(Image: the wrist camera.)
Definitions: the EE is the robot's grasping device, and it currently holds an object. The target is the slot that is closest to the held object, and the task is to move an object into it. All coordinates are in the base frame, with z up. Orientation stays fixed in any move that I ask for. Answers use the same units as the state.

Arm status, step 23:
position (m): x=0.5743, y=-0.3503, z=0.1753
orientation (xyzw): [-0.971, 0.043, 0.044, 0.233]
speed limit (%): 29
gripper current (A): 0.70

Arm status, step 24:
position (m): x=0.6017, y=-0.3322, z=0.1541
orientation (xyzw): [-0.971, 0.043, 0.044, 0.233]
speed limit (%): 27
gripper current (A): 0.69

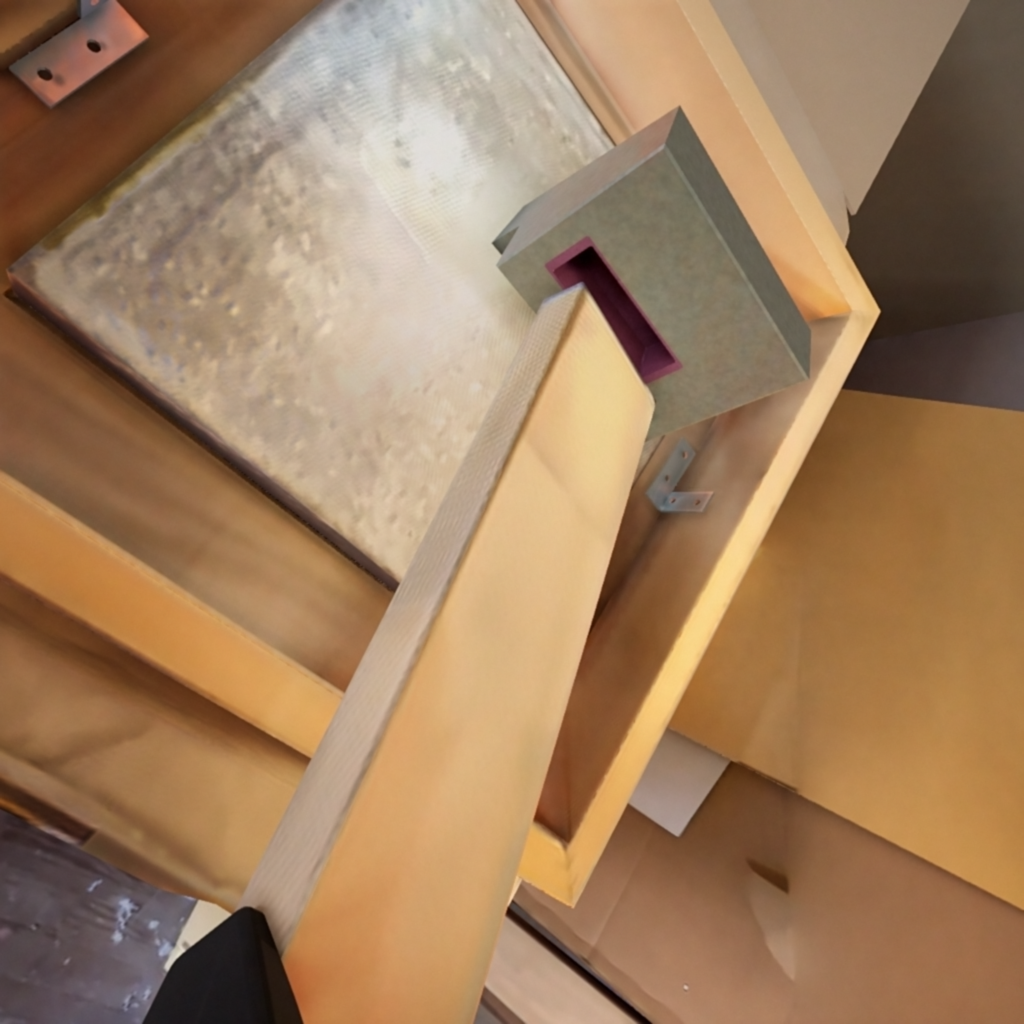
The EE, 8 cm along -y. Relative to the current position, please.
x=0.0000, y=-0.0800, z=0.0000
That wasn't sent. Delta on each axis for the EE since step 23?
x=0.0274, y=0.0181, z=-0.0212
